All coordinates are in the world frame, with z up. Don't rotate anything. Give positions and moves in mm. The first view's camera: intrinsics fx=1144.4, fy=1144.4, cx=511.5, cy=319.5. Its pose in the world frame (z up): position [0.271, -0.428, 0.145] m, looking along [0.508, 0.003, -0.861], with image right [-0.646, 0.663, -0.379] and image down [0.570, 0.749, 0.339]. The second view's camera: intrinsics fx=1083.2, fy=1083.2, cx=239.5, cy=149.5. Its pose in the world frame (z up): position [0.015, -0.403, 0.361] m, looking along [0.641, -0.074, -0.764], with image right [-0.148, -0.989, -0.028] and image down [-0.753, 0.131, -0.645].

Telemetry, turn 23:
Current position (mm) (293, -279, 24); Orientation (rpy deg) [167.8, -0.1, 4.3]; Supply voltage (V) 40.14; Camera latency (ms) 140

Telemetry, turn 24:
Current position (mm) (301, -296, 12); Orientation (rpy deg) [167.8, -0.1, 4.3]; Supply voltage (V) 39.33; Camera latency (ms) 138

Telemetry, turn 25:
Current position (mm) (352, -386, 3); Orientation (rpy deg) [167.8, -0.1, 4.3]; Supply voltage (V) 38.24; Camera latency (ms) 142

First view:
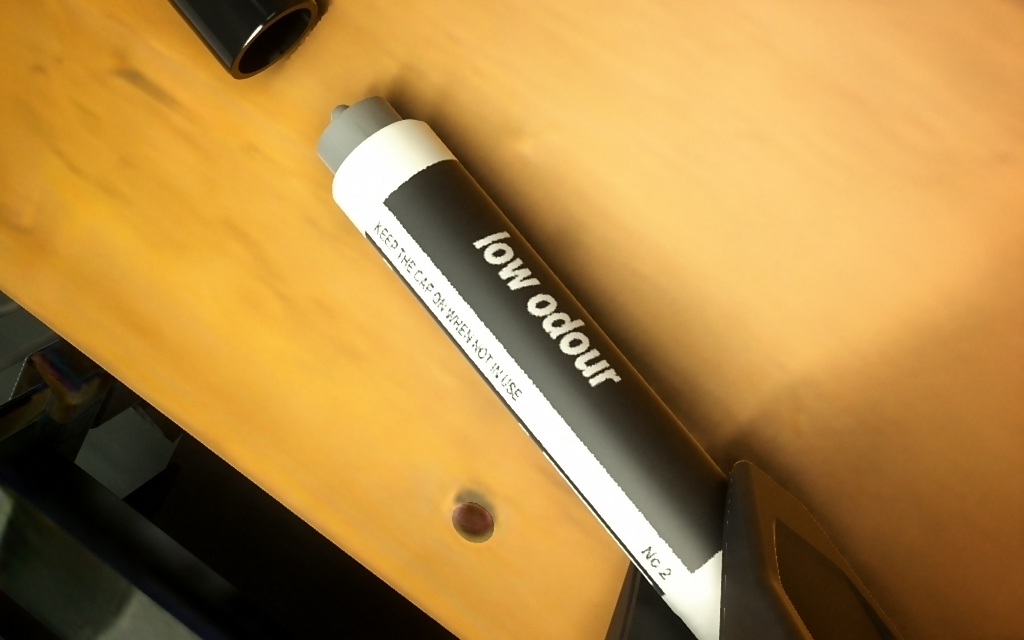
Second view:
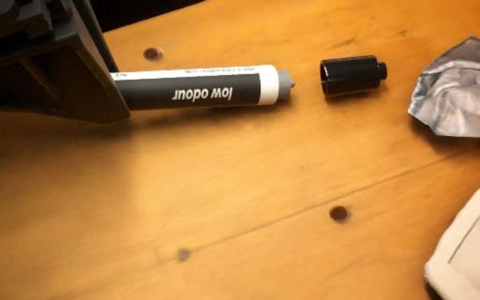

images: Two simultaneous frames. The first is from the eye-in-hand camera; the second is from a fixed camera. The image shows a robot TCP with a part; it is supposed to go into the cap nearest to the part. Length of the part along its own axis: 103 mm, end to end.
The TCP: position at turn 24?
(301, -296, 12)
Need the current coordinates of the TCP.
(352, -386, 3)
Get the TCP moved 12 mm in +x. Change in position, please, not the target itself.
(12, 0, 0)
